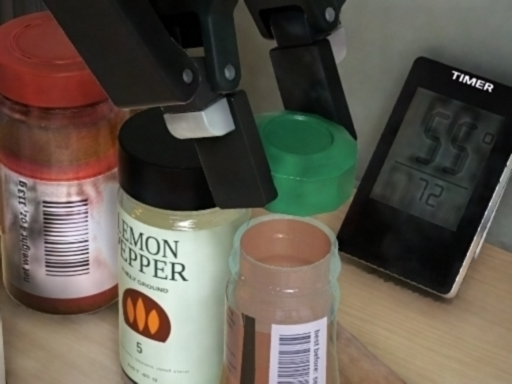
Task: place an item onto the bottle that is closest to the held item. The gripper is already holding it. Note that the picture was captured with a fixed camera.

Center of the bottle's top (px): (285, 241)
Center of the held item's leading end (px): (291, 179)
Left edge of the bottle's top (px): (233, 238)
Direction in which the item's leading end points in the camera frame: [-0.11, 0.82, 0.56]
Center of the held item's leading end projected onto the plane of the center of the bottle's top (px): (288, 244)
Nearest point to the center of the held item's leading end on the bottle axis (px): (288, 176)
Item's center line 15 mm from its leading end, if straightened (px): (293, 139)
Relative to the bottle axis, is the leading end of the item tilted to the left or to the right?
Left
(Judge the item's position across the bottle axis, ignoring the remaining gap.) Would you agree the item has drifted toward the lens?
Yes
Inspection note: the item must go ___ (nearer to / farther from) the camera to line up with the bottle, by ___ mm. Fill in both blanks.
Farther from, 2 mm
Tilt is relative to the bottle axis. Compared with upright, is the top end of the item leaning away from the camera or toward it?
toward
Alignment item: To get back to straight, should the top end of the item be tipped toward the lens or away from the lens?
The top end should be tipped 2° away from the lens.
